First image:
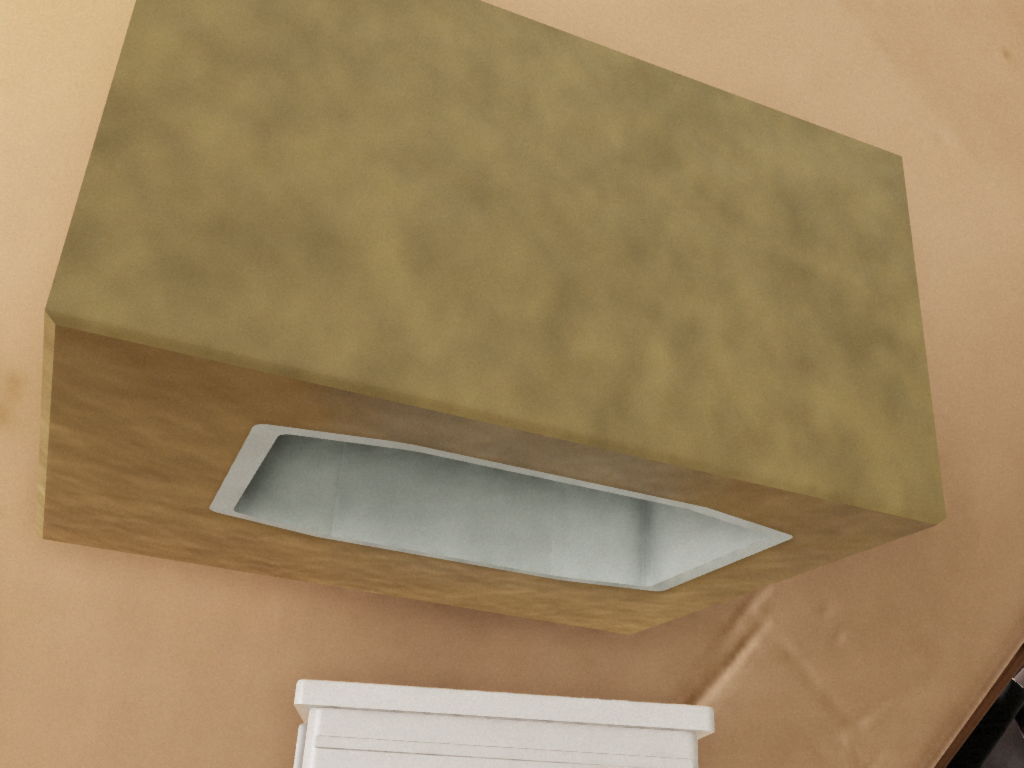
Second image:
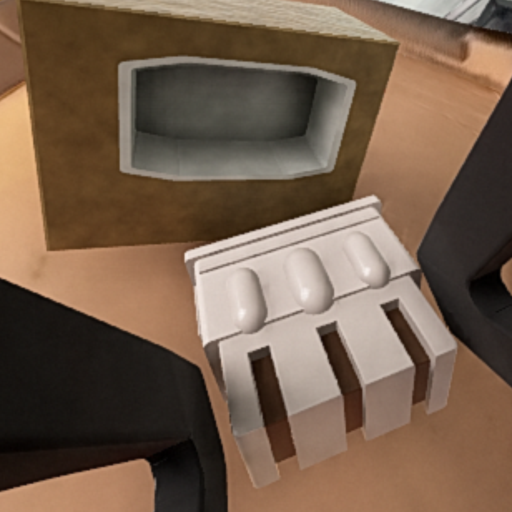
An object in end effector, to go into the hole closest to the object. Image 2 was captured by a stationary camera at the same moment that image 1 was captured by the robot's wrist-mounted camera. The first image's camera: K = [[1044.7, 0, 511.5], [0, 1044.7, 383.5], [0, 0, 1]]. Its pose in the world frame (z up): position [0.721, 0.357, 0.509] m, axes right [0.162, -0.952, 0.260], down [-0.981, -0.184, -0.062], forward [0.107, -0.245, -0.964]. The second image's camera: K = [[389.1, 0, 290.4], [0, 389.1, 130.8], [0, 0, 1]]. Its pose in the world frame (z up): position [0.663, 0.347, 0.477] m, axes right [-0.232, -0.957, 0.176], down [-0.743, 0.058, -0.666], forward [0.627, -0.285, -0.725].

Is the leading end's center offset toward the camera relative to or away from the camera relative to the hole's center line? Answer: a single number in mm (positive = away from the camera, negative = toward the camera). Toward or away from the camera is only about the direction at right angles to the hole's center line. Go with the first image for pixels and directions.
29.2
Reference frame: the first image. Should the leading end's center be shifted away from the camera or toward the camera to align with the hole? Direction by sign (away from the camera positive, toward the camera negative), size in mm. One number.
-29.2
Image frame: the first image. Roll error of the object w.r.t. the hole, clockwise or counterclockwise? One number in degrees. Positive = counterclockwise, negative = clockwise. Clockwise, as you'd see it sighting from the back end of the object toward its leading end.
17.3
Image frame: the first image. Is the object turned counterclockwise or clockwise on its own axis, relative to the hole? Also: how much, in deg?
Counterclockwise, 17.3°
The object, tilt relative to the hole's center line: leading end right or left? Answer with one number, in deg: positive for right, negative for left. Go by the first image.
-0.8
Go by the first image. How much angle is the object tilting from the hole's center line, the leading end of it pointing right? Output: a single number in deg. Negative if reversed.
-0.8
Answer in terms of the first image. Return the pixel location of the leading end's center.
[499, 706]
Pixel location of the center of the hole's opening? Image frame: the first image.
[496, 523]
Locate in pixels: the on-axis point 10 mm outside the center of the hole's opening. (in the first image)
[488, 634]
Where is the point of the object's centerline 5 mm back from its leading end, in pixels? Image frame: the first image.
[497, 754]
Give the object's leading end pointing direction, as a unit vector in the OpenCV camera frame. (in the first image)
[0.05, -0.90, 0.43]
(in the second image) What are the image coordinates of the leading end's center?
[290, 254]
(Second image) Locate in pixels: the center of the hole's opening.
[242, 125]
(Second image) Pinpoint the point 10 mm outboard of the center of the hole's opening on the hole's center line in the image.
[251, 149]
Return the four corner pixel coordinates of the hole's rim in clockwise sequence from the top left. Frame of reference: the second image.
[130, 57], [350, 76], [324, 174], [130, 176]
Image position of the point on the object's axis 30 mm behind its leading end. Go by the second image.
[343, 390]
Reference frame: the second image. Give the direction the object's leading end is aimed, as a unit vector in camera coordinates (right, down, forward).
[-0.29, -0.47, 0.83]
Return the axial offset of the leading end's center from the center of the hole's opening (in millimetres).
11.6 mm
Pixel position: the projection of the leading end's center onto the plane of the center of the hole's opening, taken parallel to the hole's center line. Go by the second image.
[277, 220]
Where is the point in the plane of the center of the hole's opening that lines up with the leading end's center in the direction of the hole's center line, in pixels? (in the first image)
[506, 602]
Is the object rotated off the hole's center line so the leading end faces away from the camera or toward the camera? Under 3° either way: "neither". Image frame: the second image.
neither
